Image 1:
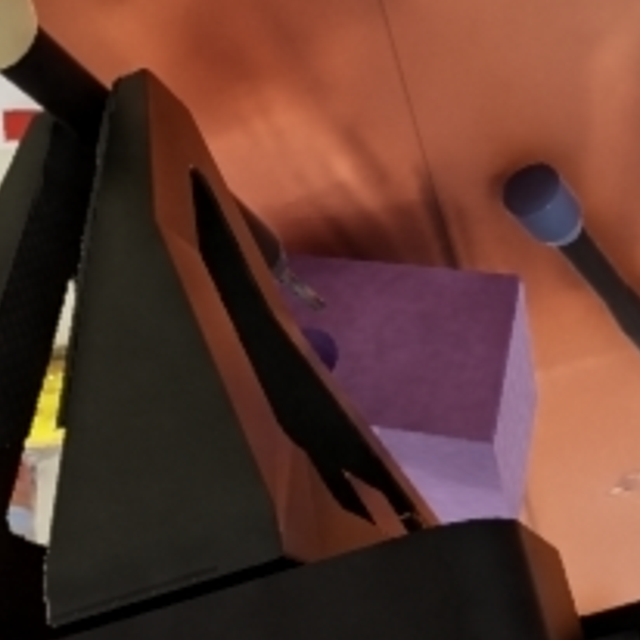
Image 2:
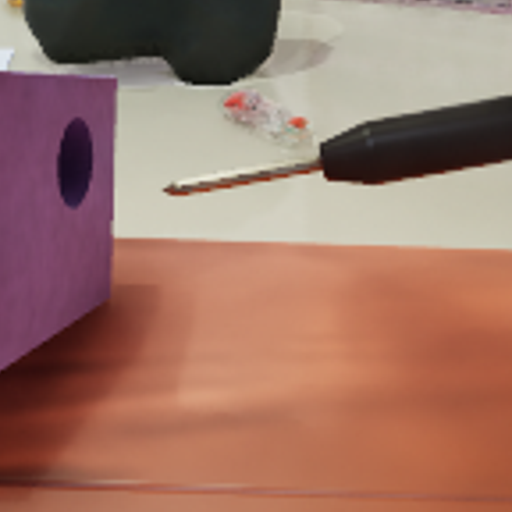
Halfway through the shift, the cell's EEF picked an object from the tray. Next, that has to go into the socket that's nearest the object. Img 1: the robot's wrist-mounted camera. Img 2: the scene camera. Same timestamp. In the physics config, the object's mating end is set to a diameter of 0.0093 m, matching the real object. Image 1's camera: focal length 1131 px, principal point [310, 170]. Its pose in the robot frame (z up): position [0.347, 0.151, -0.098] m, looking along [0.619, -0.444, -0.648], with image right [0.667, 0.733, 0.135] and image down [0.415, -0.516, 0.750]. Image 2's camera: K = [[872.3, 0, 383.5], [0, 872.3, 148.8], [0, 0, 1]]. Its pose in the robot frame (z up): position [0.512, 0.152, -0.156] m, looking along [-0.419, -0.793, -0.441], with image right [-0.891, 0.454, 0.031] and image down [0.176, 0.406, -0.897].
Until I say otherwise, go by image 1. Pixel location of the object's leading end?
[324, 310]

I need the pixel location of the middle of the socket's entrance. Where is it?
[305, 356]

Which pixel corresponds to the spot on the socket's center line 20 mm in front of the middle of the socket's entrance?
[281, 302]

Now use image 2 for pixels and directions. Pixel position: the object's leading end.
[159, 191]

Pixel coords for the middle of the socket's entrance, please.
[76, 163]

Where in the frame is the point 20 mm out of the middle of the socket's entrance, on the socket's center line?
[214, 170]

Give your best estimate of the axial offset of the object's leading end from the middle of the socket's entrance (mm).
14.1 mm

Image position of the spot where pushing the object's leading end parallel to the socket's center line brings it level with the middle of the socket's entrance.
[57, 186]

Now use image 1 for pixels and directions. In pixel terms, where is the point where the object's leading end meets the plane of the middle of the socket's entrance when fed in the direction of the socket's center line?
[339, 348]

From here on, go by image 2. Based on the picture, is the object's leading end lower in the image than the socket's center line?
yes

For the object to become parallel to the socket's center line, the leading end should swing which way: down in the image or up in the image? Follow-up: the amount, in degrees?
up, 13°

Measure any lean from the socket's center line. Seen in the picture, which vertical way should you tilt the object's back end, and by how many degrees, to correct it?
Down, 13°

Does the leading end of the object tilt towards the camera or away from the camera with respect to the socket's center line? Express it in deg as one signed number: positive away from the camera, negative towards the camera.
-7

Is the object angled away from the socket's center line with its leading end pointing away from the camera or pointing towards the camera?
towards

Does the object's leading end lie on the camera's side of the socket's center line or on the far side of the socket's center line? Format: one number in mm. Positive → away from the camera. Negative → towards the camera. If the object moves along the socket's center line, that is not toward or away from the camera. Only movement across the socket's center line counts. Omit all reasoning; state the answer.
-6.0
